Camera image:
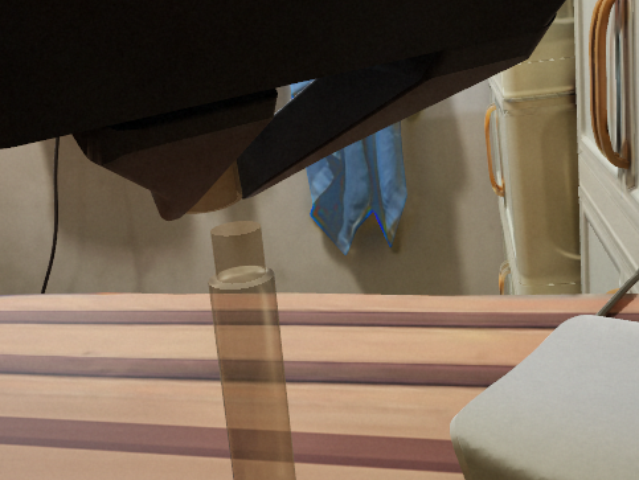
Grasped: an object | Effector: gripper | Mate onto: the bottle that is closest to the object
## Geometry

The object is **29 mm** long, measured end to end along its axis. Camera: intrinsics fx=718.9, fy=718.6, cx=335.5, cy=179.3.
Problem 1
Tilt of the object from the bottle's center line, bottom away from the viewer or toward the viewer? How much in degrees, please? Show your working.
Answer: If it were straight, the object would be seen about 76° from end-on
It's seen about 72° from end-on
Its tail end leans 76 - 72 = 4° toward the viewer, so its bottom points away from the viewer
So: 4 degrees away
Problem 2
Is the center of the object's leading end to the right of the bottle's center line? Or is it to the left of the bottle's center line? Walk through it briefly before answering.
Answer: Bottom at [209, 201], bottle at [235, 228]
Gap along the axis ≈ 6.4 mm
Pushed straight on, it lands at [212, 230]
Its miss has a component of 22.9 px to the left
Scale that way ≈ 4.86 px/mm
Offset = 22.9 / 4.86 = 4.7 mm
So: left
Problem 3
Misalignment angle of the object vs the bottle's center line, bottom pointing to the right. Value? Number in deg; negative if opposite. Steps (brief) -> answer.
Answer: Bottom at [209, 201]
10 mm back along its center line: [200, 155]
If it were straight, that would be at [202, 153]
The difference has a component of 2.8 px to the left
At about 5.02 px/mm, that's 2.8 / 5.02 = 0.6 mm
Its tail end leans asin(0.6 / 10) = 3° that way, so its bottom points to the right
So: 3
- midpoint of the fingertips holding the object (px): [198, 183]
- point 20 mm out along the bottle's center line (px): [224, 133]
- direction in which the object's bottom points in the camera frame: [0.13, 0.94, 0.32]
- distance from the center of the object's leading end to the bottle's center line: 4.7 mm
